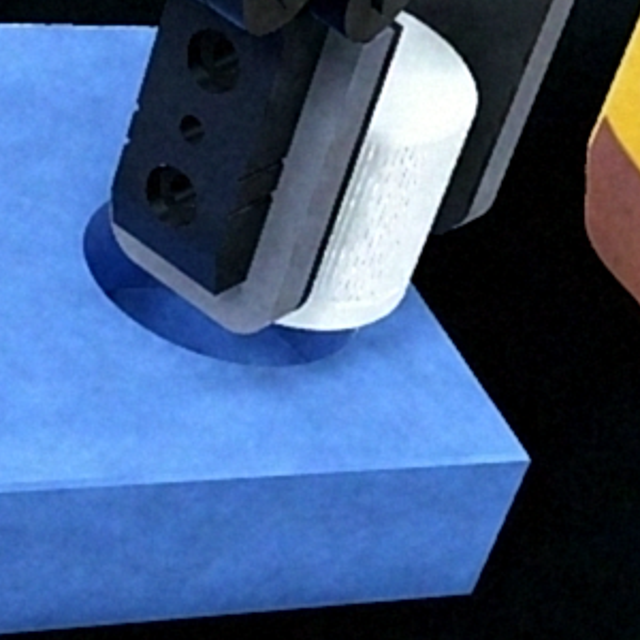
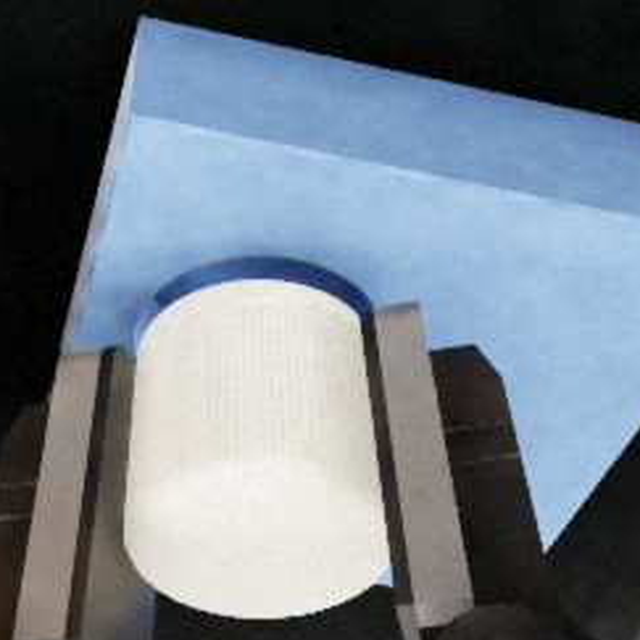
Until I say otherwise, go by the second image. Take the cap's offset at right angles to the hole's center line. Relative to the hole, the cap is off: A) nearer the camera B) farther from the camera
A

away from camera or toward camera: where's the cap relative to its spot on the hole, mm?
toward camera, 5.8 mm
